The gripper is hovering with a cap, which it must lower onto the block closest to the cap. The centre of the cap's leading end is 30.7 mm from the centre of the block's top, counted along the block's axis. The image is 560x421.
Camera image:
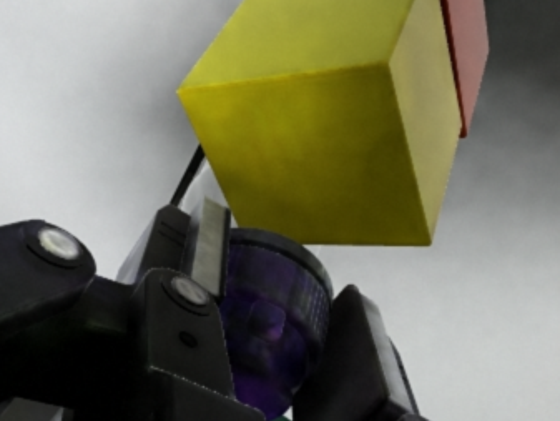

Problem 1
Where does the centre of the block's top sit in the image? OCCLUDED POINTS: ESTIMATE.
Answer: [303, 170]
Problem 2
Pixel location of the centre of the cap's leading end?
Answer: [256, 283]
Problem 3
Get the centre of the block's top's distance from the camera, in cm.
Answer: 15.9 cm
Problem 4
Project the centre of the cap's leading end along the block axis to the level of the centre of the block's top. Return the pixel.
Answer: [300, 189]
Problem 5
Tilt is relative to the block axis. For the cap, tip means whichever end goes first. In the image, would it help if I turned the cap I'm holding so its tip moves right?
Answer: Yes
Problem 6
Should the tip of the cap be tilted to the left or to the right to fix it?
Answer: The tip should be tilted to the right.
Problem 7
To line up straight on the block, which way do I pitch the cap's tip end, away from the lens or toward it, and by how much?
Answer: Toward the lens, 7°
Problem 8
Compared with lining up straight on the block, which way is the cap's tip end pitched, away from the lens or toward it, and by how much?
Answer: Away from the lens, 7°
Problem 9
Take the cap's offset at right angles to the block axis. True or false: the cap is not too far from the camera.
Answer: False
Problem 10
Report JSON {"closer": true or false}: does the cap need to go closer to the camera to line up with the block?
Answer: {"closer": true}
